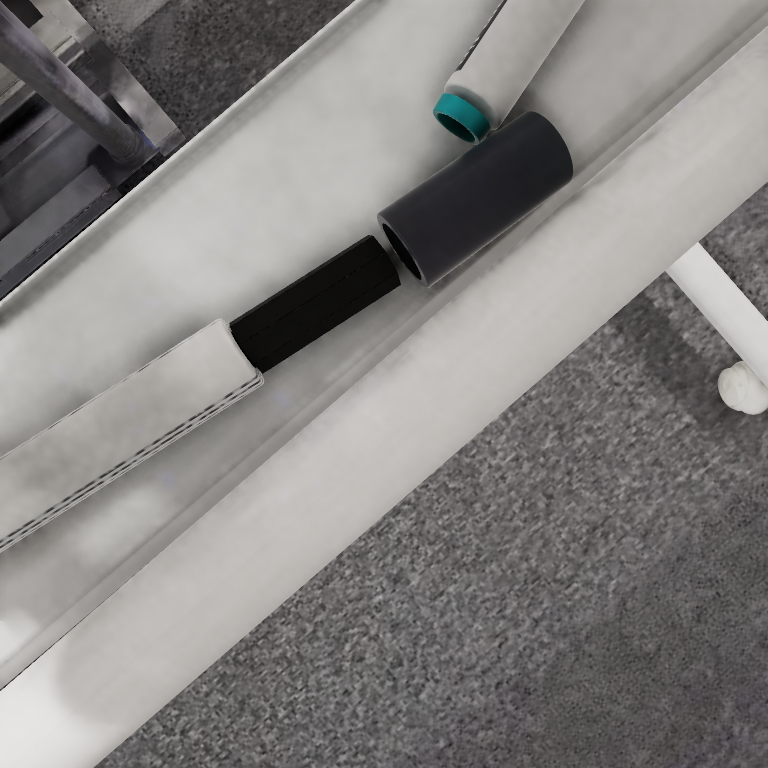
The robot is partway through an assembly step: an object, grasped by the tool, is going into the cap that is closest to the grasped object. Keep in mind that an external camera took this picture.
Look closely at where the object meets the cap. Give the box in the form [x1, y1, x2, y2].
[250, 160, 490, 400]
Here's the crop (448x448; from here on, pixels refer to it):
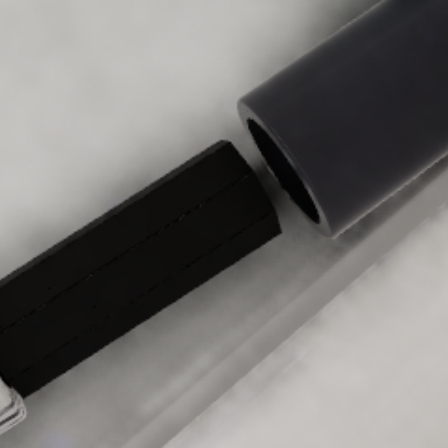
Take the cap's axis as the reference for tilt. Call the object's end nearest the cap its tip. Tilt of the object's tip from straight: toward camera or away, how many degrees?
Away, 3°
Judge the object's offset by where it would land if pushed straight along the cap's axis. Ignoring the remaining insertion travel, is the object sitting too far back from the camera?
Yes.
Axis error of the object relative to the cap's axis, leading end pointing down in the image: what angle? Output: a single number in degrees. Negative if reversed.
3
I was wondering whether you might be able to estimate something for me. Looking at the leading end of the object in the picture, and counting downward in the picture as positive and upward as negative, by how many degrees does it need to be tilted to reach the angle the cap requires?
-3°
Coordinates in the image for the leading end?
(251,186)
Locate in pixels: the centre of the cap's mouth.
(286,169)
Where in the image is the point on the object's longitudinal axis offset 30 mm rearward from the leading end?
(45,317)
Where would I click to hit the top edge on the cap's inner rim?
(249,116)
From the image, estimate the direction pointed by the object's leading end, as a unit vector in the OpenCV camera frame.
[0.83, -0.55, 0.07]
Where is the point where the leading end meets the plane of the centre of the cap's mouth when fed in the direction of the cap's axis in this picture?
(278,166)
